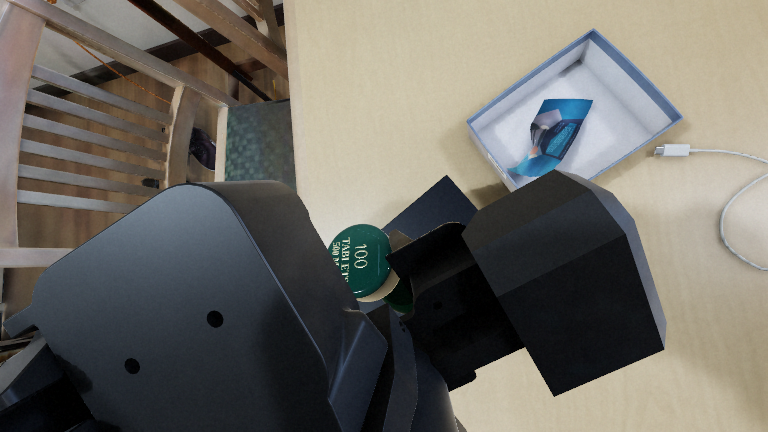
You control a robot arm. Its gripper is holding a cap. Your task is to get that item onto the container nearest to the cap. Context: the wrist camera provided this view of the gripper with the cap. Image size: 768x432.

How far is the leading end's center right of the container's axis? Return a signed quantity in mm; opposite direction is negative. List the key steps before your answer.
Leading end at (369, 266), container at (400, 280)
Gap along the axis ≈ 31.2 mm
Pushed straight on, it lands at (384, 265)
Its miss has a component of 16.1 px left
Scale that way ≈ 1.51 px/mm
Offset = 16.1 / 1.51 = 10.7 mm
Final answer: -10.7

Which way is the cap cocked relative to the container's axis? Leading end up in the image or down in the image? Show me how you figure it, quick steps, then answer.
Leading end at (369, 266)
10 mm back along its center line: (362, 262)
If it were straight, that would be at (364, 266)
The difference has a component of 4.5 px up in the image
At about 1.88 px/mm, that's 4.5 / 1.88 = 2.4 mm
Its rear end leans asin(2.4 / 10) = 14° that way, so its leading end points down in the image
Final answer: Down

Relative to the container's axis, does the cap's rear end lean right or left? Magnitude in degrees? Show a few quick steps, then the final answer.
Leading end at (369, 266)
10 mm back along its center line: (362, 262)
If it were straight, that would be at (364, 266)
The difference has a component of 2.0 px left
At about 1.76 px/mm, that's 2.0 / 1.76 = 1.1 mm
Its rear end leans asin(1.1 / 10) = 6° that way, so its leading end points right
Final answer: Left, 6°

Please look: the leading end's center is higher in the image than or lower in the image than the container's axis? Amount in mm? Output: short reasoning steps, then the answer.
Leading end at (369, 266), container at (400, 280)
Gap along the axis ≈ 31.2 mm
Pushed straight on, it lands at (384, 265)
Its miss has a component of 15.3 px up in the image
Scale that way ≈ 1.57 px/mm
Offset = 15.3 / 1.57 = 9.7 mm
Final answer: Higher, 9.7 mm

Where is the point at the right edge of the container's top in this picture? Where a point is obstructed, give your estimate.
(425, 281)

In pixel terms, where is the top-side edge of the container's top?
(400, 256)

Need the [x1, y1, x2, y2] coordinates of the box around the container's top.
[377, 256, 425, 305]

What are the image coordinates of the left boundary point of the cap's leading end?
(339, 267)

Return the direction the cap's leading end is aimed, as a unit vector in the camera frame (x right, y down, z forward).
[0.37, 0.34, 0.86]

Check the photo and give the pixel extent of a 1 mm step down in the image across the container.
1.6
